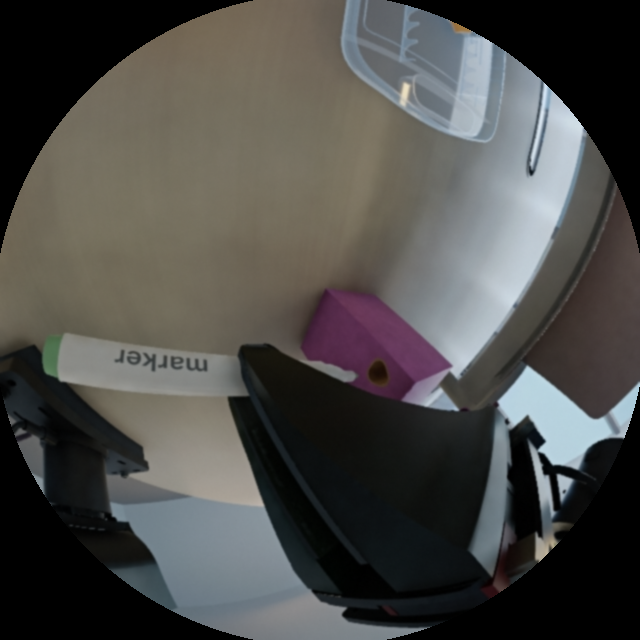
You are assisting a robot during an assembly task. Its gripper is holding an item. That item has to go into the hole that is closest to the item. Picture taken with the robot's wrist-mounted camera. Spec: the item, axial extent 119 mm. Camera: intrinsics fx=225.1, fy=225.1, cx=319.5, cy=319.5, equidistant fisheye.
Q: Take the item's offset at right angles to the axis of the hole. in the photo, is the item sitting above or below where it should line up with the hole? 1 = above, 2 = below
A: 1

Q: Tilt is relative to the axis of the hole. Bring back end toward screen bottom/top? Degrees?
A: Toward screen bottom, 6°

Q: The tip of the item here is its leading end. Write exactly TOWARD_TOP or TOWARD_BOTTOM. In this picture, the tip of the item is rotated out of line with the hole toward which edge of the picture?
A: TOWARD_BOTTOM

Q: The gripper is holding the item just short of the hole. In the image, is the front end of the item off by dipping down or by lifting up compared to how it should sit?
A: down

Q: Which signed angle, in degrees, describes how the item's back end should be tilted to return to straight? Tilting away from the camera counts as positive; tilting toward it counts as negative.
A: +8°
